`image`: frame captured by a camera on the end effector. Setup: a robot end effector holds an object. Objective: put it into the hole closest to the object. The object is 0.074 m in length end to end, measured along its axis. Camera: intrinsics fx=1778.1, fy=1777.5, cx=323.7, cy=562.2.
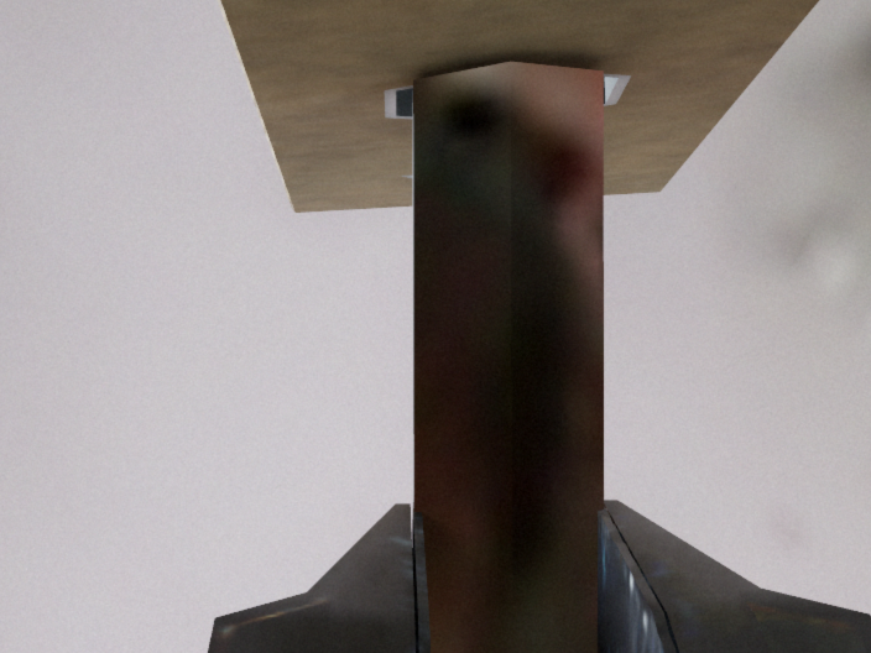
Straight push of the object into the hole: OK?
Not yet. Swing the object's back end 2° farther from the camera, pivoting on its leading end. Shift the object 6.3 mm farther from the camera. Then slide it straight in.
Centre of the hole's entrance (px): [503, 97]
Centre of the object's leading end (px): [504, 88]
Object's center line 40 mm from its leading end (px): [524, 637]
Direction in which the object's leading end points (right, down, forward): [-0.04, -1.00, 0.01]
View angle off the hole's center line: 77°
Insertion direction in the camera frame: [-0.05, -1.00, -0.03]
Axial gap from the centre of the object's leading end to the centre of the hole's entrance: 0.8 mm
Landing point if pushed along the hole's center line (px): [504, 78]
